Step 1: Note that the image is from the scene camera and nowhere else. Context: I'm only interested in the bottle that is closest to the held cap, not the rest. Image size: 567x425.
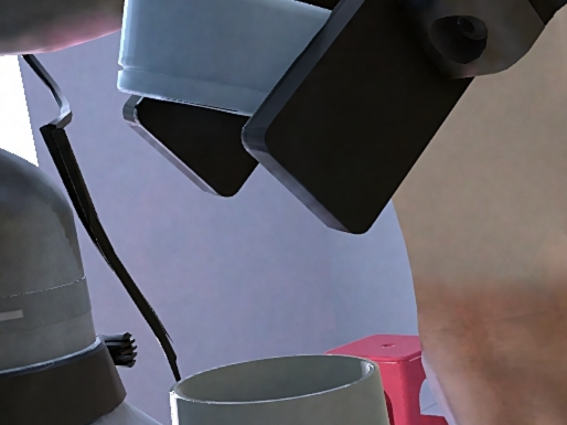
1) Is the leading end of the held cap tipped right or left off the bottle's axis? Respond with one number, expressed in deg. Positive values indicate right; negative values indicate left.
-13.6

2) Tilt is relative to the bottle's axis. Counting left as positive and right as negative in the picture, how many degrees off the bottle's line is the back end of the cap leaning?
-13.6°

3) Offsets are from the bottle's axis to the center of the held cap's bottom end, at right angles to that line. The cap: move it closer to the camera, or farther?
Closer

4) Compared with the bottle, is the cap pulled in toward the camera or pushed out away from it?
Pushed out
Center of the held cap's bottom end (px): (249, 114)
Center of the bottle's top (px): (276, 377)
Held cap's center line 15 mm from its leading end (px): (259, 14)
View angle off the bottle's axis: 77.4°
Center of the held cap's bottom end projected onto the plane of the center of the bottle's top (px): (281, 359)
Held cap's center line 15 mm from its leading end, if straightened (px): (236, 12)
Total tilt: 13.6°
